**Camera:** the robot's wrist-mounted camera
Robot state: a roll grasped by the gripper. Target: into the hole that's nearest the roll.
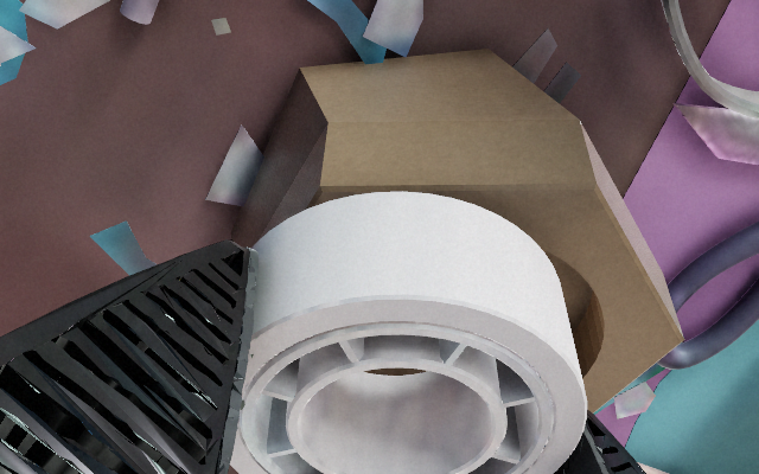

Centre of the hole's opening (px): [451, 342]
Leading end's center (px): [394, 320]
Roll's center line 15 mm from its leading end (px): [395, 398]
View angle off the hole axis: 50°
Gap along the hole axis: 17 mm
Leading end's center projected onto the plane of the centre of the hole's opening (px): [396, 246]
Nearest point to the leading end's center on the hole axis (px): [454, 415]

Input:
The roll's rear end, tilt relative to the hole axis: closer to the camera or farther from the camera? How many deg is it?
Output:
1° closer

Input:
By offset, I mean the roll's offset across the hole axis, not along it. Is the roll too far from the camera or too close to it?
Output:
Too close to the camera, by 26 mm.

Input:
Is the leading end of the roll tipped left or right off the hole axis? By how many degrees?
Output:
1° left
